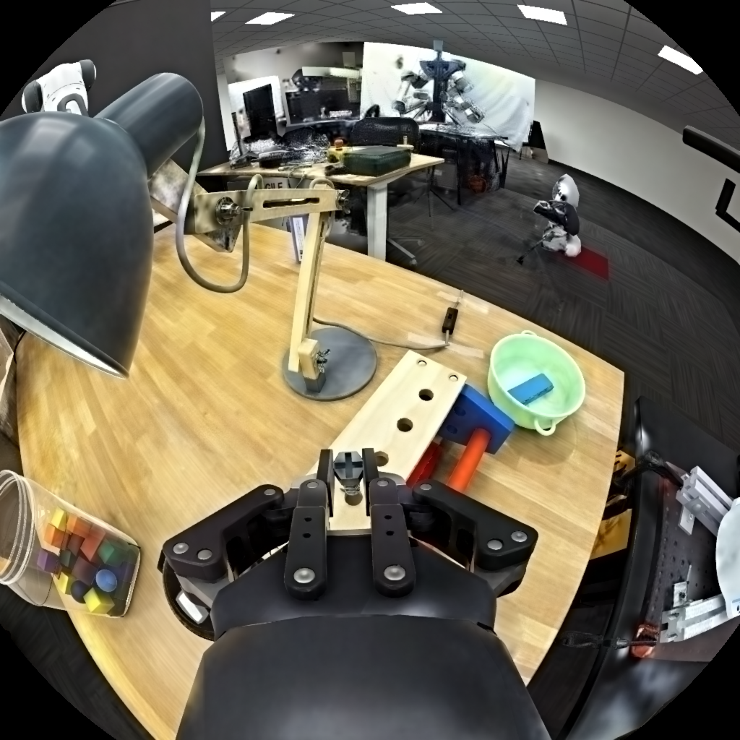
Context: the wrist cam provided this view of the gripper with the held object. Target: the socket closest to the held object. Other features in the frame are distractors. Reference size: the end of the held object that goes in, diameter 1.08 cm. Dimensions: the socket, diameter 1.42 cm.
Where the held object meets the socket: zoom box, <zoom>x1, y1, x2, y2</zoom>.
<zoom>310, 430, 410, 530</zoom>
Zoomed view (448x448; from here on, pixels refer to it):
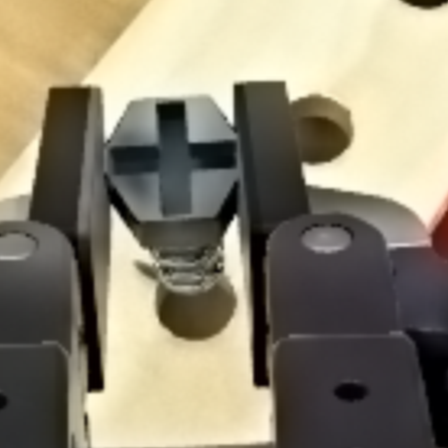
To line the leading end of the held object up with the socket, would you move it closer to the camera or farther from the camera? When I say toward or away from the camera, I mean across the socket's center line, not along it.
farther
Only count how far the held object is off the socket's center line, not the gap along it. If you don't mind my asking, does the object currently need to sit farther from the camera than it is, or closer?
farther
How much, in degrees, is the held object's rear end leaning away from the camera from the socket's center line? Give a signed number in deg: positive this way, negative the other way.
-1.5
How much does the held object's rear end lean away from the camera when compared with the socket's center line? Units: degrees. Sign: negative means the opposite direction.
-1.5
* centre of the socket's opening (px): [195, 301]
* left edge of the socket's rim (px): [154, 307]
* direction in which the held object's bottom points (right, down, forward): [-0.01, 0.63, 0.78]
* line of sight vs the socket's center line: 17.2°
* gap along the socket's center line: 26 mm
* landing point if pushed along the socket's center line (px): [199, 319]
